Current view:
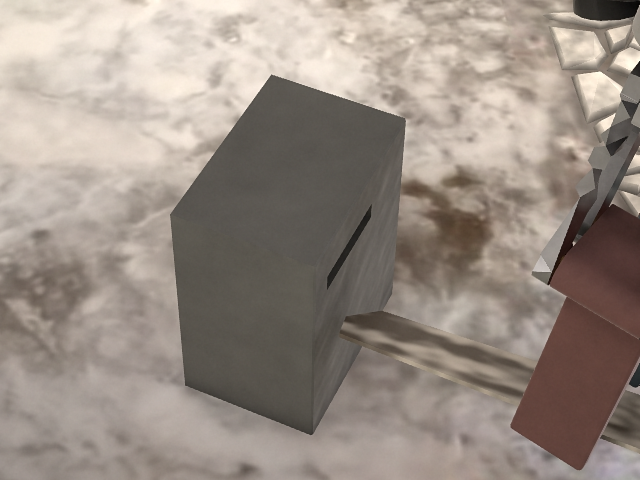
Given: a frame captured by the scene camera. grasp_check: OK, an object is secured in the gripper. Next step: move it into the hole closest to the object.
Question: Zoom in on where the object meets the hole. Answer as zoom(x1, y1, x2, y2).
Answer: zoom(230, 150, 560, 480)
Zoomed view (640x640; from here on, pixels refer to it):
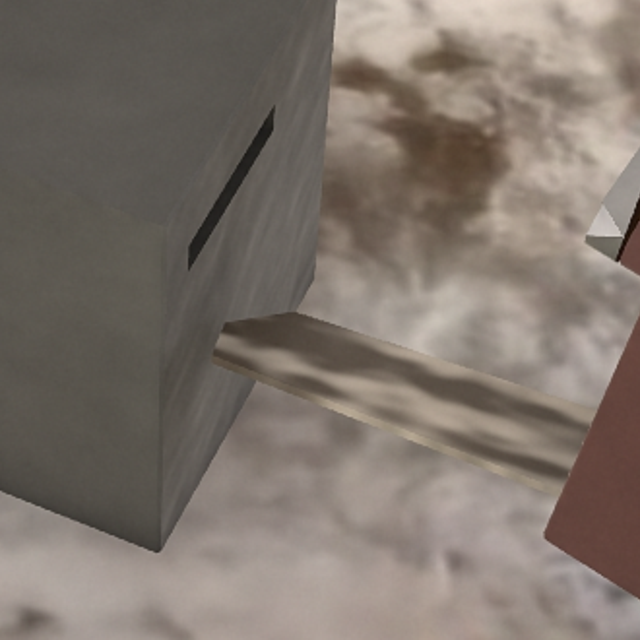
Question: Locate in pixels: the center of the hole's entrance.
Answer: (232, 186)
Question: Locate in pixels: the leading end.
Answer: (224, 326)
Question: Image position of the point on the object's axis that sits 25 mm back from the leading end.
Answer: (372, 378)
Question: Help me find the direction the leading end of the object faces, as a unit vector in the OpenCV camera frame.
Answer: [-0.84, -0.28, 0.46]
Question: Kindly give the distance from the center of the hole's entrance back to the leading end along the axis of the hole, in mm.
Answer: 4.3
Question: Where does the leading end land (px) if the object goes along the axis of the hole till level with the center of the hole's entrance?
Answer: (197, 316)
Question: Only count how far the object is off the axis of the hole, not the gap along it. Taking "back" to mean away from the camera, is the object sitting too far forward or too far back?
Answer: too far back
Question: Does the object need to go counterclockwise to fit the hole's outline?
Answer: Yes
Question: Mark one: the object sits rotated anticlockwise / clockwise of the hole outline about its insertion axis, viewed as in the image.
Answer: clockwise
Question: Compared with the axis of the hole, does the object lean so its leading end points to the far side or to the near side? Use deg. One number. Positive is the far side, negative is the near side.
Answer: 11.9
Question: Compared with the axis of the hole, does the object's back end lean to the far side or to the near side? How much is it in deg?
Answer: 11.9 degrees to the near side
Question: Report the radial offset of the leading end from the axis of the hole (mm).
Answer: 20.8
